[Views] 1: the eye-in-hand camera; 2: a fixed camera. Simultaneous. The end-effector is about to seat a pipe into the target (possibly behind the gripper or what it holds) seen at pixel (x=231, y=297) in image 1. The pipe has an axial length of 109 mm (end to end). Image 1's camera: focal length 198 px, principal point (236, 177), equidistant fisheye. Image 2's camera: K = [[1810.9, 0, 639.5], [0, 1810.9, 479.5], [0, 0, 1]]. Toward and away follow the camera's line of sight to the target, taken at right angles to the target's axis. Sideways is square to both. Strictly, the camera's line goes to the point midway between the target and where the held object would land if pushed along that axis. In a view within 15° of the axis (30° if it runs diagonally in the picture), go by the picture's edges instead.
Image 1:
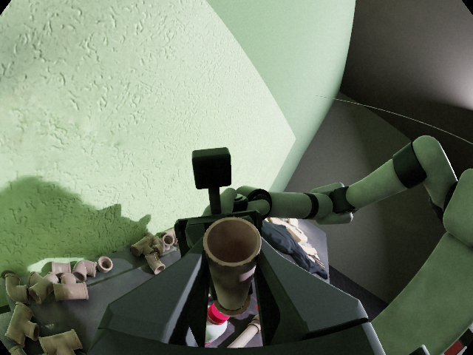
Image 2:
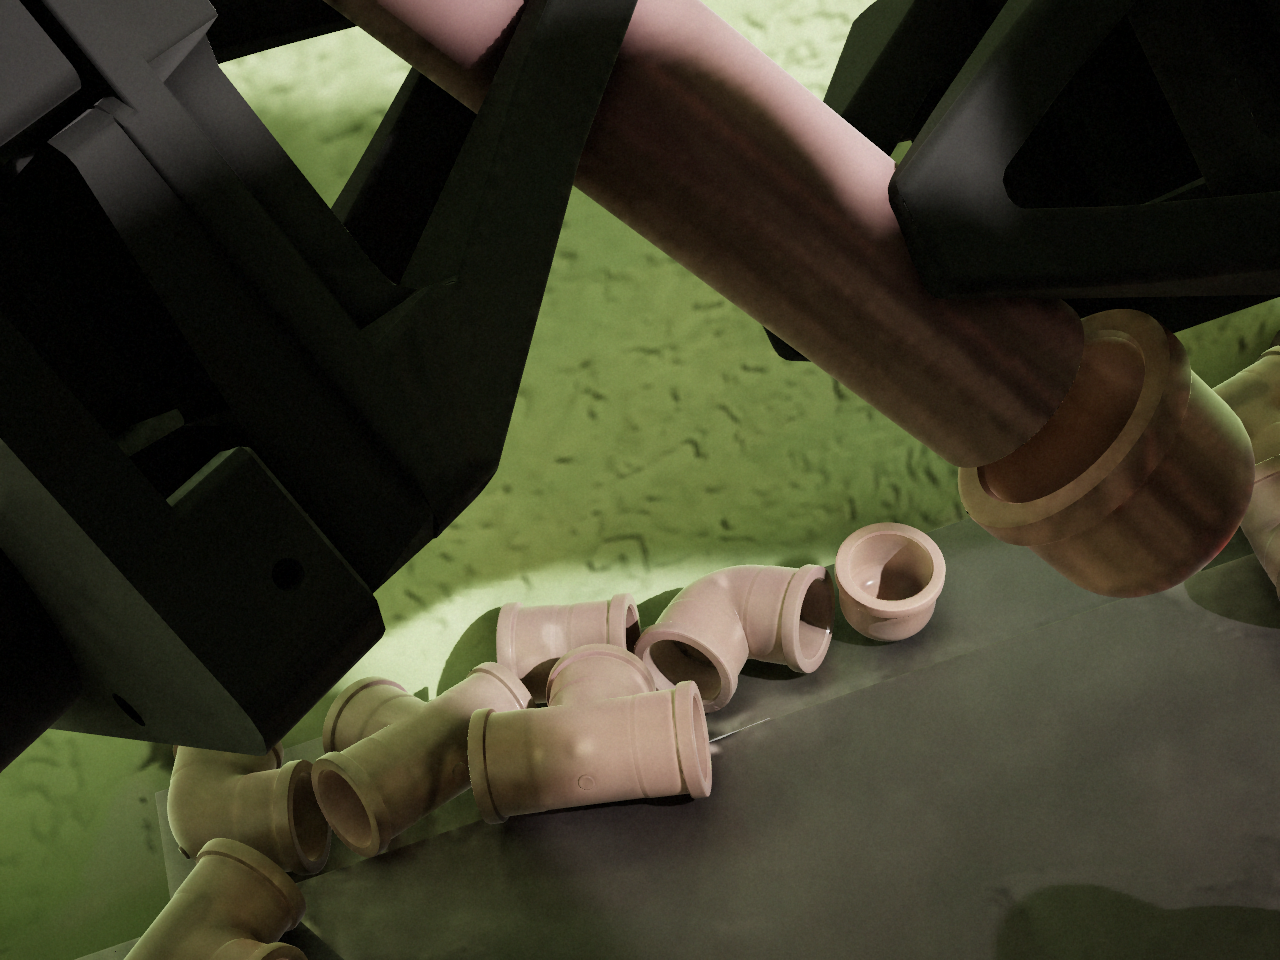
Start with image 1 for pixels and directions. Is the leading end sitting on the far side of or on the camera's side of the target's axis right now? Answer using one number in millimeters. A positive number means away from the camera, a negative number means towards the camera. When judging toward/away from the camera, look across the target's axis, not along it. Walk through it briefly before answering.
Image 1: leading end at (232, 296), target at (231, 297)
Image 2: leading end at (1007, 384), target at (1058, 415)
Let g be the gap along the axis, d the offset away from image 1's camera, and s the offset to the right in image 1
s ≈ 0.5 mm
In image 1 it looks 1.0 mm out along the axis: 0.28 g + 0.96 d = 1.0
In image 2 it looks 7.6 mm out along the axis: 0.85 g + 0.3 d - 0.44 s = 7.6
Solving: g = 9.8 mm, d = -1.8 mm
Answer: -1.8

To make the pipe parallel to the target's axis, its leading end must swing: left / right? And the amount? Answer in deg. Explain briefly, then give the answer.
Leading end at (232, 296)
50 mm back along its center line: (232, 280)
If it were straight, that would be at (231, 276)
The difference has a component of 0.6 px right
At about 1.43 px/mm, that's 0.6 / 1.43 = 0.4 mm
Its back end leans asin(0.4 / 50) = 0° that way
Answer: 0 degrees

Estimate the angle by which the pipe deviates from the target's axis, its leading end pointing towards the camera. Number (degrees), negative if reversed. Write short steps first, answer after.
If it were straight, the pipe would be seen about 17° from end-on
It's seen about 13° from end-on
Its back end leans 17 - 13 = 4° towards the camera, so its leading end points away from the camera
Answer: -4
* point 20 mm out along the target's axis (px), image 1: (231, 291)
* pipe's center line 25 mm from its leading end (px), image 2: (876, 282)
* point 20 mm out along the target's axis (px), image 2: (960, 329)
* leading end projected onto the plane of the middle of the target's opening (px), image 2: (1055, 426)
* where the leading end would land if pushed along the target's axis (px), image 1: (232, 299)
